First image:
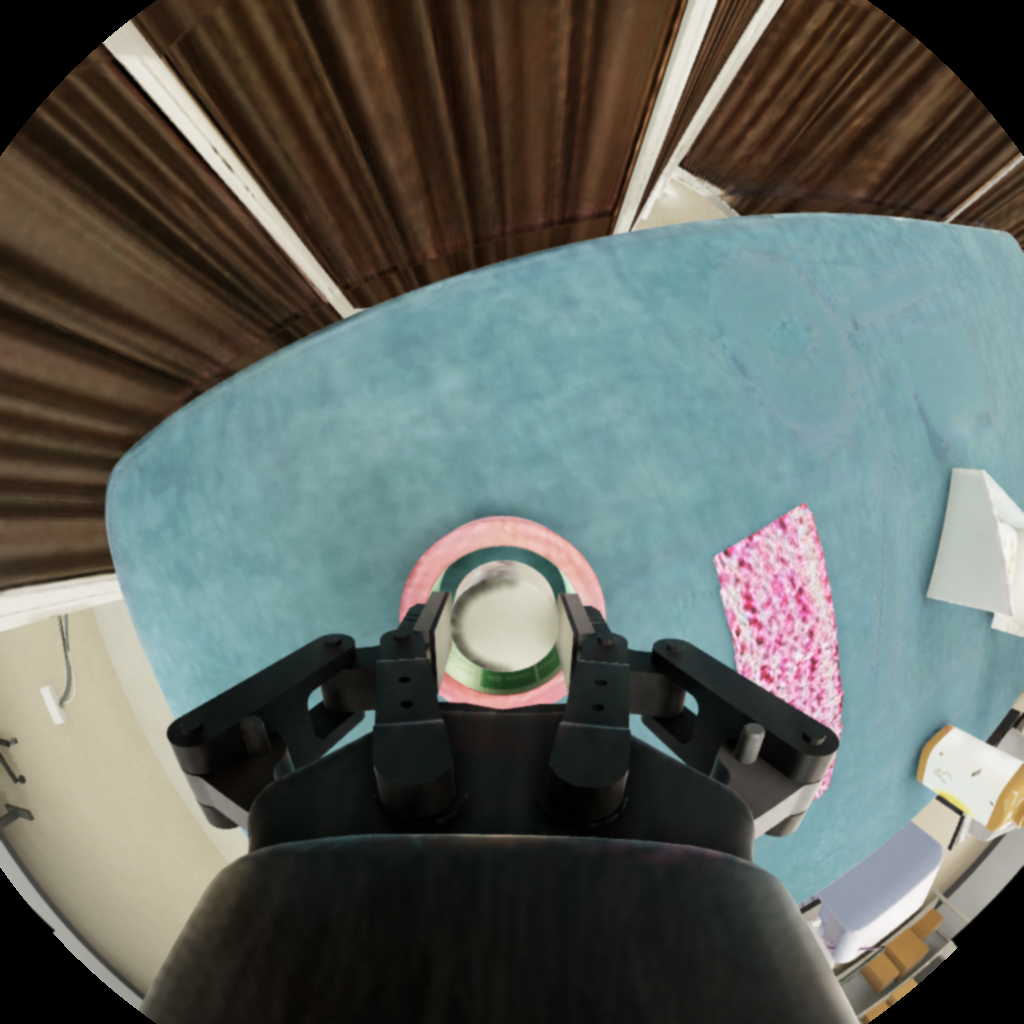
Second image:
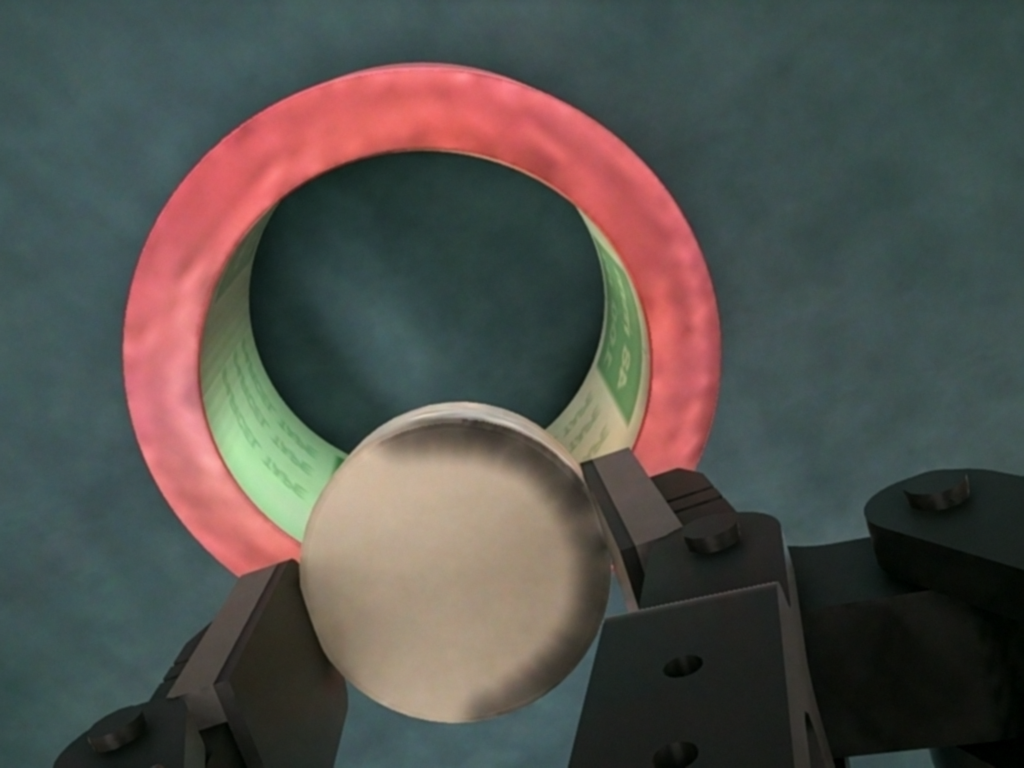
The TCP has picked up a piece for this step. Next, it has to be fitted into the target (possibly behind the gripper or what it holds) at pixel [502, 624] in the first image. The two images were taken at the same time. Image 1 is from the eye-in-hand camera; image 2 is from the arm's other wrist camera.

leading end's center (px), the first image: (504, 606)
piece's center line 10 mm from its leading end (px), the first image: (504, 617)
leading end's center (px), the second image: (460, 538)
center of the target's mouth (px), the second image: (428, 379)
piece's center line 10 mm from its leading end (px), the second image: (458, 557)
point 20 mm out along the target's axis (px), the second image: (428, 421)
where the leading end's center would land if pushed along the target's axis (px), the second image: (456, 464)
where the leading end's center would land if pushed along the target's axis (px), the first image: (504, 591)

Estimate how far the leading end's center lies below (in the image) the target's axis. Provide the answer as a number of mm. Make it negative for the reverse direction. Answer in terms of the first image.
-16

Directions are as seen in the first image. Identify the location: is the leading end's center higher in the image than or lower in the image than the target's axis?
higher

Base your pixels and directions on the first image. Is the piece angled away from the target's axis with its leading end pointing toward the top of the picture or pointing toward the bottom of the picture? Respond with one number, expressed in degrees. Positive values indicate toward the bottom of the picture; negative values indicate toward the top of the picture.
-13

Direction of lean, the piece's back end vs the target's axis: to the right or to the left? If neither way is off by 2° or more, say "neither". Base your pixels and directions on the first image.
neither

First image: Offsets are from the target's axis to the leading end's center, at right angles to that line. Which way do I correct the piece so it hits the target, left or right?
left

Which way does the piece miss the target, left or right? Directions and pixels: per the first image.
right

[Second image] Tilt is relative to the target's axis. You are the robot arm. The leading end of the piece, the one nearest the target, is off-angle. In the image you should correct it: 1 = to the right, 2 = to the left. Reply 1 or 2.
2

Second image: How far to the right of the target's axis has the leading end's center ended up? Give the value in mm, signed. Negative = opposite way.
4

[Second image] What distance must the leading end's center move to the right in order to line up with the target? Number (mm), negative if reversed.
-4
